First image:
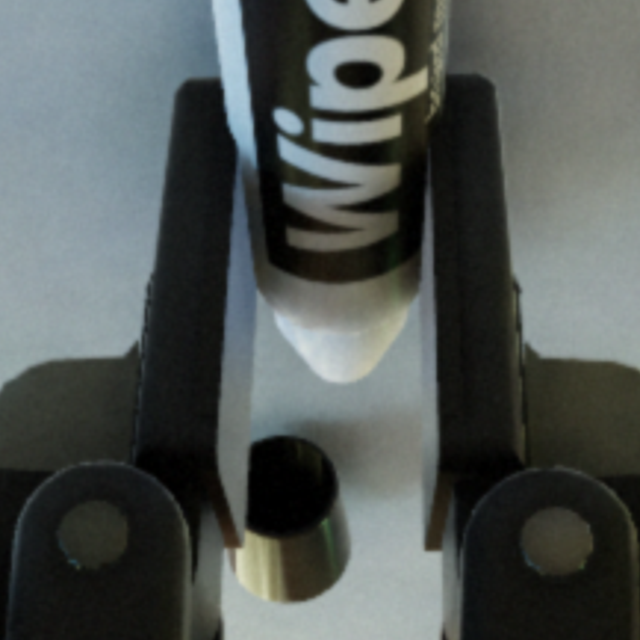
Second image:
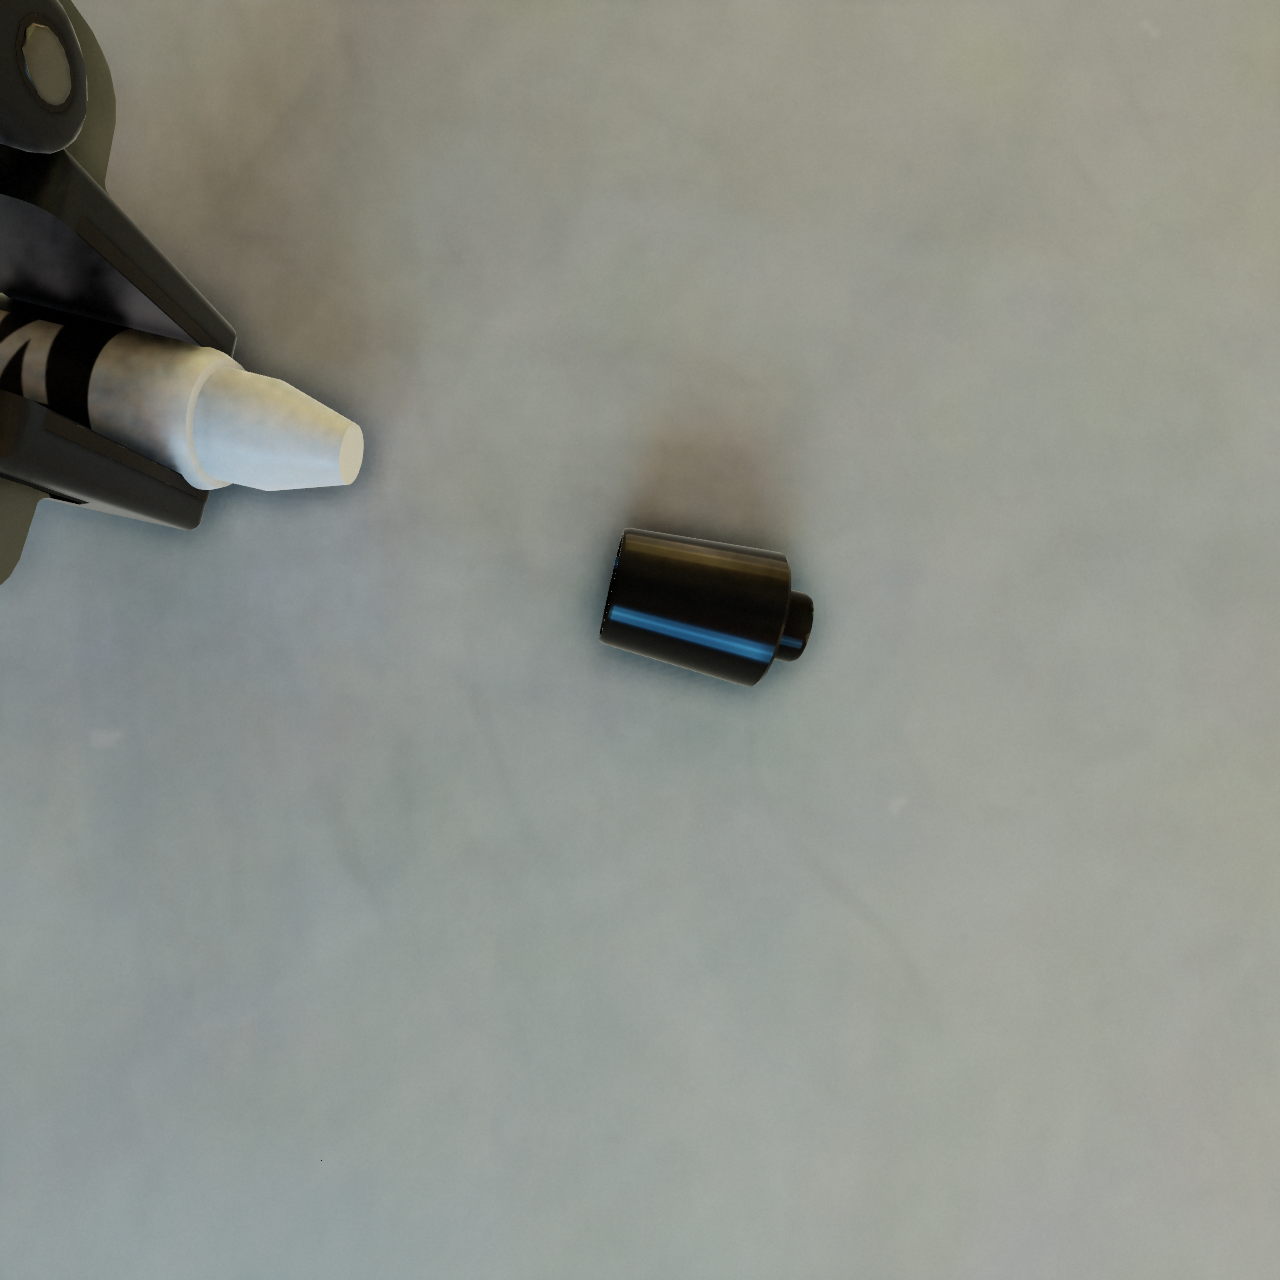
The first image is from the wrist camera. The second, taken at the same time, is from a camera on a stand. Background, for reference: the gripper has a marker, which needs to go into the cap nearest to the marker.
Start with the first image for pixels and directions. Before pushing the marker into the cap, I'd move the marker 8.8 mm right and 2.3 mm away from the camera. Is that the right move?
Not yet. That move goes the wrong way. Move the marker 8.8 mm left and 2.3 mm away from the camera. Then guide it straight in.
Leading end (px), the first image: (342, 352)
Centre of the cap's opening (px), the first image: (281, 485)
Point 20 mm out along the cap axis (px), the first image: (272, 416)
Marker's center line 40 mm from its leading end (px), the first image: (335, 103)
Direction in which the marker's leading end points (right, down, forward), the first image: [0.04, 0.66, 0.75]
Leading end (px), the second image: (351, 454)
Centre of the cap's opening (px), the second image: (611, 584)
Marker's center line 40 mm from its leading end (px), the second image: (33, 379)
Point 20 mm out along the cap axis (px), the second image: (469, 552)
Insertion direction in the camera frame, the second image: [0.97, 0.22, 0.09]
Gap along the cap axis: 37.5 mm
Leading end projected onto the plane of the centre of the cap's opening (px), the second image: (626, 520)
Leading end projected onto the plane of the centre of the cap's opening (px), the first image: (344, 495)
